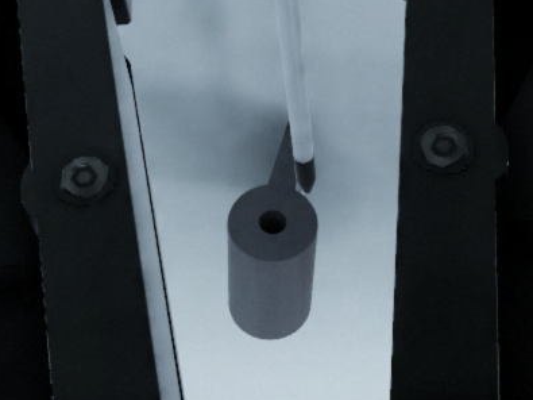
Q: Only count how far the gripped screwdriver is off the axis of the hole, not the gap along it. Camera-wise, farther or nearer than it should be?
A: Nearer
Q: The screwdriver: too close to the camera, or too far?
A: Too close
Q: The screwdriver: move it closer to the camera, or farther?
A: Farther
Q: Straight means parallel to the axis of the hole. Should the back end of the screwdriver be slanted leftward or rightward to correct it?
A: It should be slanted rightward.
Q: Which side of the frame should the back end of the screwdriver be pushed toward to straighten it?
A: Right
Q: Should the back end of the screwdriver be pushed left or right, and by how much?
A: Right, 6°
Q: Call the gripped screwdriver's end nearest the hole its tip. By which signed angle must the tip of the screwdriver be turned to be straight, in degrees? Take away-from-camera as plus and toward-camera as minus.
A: -2°
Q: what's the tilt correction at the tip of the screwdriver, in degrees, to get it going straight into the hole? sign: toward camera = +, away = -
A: +2°
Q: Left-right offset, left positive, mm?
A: -7.7 mm
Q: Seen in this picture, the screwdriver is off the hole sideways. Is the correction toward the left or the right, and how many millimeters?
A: Toward the left, 7.7 mm
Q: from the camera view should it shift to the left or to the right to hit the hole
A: to the left
